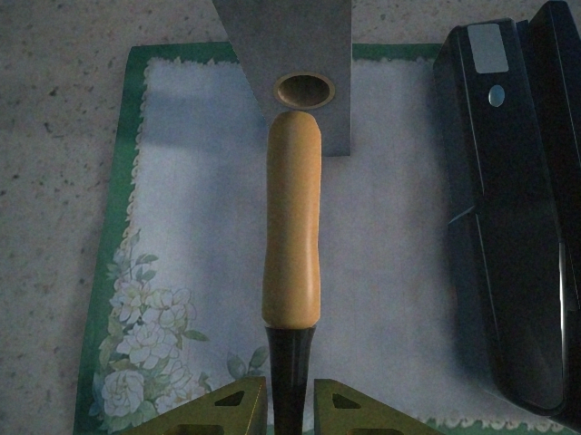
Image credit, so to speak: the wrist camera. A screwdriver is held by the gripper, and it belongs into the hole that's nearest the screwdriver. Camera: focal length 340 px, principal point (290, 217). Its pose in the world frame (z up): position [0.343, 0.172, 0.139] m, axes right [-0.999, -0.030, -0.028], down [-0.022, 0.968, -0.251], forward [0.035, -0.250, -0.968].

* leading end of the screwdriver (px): (294, 117)
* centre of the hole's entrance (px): (303, 92)
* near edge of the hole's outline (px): (304, 75)
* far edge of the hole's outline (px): (303, 106)
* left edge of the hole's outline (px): (277, 91)
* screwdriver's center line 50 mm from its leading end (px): (290, 304)
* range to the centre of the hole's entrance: 10.9 cm
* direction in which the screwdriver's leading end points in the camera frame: [0.02, -0.99, 0.16]
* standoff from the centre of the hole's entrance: 12.3 mm
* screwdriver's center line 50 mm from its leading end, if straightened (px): (288, 305)
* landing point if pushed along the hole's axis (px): (295, 78)

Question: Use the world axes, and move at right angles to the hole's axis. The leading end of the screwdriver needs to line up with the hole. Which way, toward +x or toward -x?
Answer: -x

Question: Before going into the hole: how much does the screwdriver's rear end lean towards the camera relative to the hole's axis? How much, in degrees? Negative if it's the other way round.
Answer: -5

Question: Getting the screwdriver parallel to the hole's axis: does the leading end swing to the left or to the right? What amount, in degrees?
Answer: right, 1°

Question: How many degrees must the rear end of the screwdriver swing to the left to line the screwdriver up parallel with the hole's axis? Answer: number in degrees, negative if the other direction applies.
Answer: +1

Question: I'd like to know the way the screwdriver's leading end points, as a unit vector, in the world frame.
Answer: [0.01, -1.00, 0.10]

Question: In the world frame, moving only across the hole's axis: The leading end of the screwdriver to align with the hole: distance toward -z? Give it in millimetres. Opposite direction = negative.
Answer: +6.4

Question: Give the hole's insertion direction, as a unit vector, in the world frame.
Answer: [0.00, -1.00, 0.00]

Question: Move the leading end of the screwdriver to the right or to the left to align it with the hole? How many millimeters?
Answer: right, 2.5 mm

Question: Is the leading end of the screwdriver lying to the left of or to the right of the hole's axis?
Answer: left

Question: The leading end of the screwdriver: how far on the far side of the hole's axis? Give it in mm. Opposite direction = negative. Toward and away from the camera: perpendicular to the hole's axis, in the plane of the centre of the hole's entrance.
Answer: -6.4

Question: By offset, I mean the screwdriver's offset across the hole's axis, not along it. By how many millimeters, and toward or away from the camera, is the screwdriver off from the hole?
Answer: 6.4 mm toward the camera.
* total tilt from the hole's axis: 6°
